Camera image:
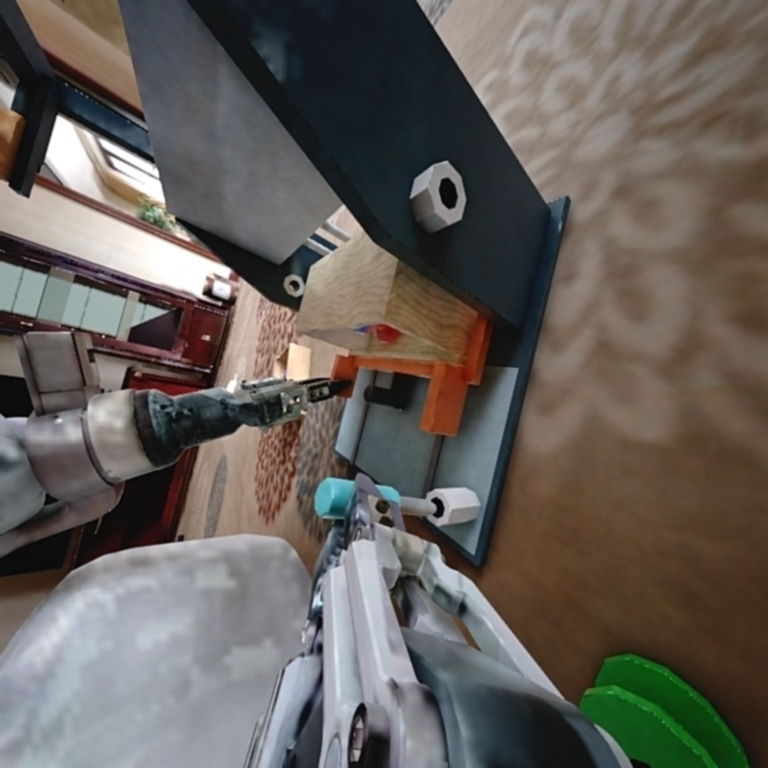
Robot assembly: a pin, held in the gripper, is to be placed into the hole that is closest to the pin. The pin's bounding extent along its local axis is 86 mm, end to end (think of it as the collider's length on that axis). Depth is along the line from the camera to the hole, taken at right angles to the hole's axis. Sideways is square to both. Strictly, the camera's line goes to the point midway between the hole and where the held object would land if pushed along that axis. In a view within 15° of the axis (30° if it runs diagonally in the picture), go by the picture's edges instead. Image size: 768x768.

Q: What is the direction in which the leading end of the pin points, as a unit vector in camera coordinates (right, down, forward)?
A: [0.75, 0.34, 0.57]
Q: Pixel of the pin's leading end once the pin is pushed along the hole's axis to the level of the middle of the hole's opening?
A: [438, 507]
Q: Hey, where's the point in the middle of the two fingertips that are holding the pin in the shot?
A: [354, 487]
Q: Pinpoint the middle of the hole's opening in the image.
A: [436, 507]
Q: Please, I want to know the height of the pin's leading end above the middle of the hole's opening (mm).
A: 5 mm
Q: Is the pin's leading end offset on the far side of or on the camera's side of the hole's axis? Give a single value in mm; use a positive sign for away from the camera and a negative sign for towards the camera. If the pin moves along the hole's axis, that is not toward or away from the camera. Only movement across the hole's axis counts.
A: -2
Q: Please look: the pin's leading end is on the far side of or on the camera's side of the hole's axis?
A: camera's side
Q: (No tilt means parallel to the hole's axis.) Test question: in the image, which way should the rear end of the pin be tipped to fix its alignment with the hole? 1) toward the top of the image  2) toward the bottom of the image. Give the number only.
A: 2
